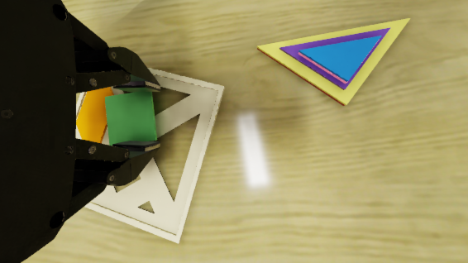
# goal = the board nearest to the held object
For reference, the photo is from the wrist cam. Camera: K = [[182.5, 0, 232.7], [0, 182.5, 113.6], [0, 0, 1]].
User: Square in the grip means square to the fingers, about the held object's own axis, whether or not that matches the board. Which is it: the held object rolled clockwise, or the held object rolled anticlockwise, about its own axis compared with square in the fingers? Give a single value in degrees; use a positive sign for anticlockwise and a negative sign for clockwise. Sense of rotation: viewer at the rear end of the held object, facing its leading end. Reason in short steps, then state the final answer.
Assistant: Across its leading end, its midline runs from (128, 93) to (134, 142)
Square in the fingers, that would run from (131, 93) to (130, 142)
So it's rolled about 8° anticlockwise
Answer: 8
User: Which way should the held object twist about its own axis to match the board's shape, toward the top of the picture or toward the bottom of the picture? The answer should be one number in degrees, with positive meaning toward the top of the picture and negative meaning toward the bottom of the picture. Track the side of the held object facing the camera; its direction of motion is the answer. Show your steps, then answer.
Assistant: Across its leading end, its midline runs from (128, 93) to (134, 142)
Matched to the board, that would run from (137, 94) to (125, 142)
So it's rolled about 22° toward the top of the picture
Answer: -22
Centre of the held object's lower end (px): (131, 118)
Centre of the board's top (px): (133, 139)
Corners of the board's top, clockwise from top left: (97, 60), (219, 90), (177, 235), (52, 186)
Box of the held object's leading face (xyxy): [106, 90, 157, 145]
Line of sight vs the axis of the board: 35°
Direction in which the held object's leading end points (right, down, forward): [0.12, 0.02, 0.99]
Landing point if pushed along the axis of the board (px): (135, 118)
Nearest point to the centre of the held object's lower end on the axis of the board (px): (129, 140)
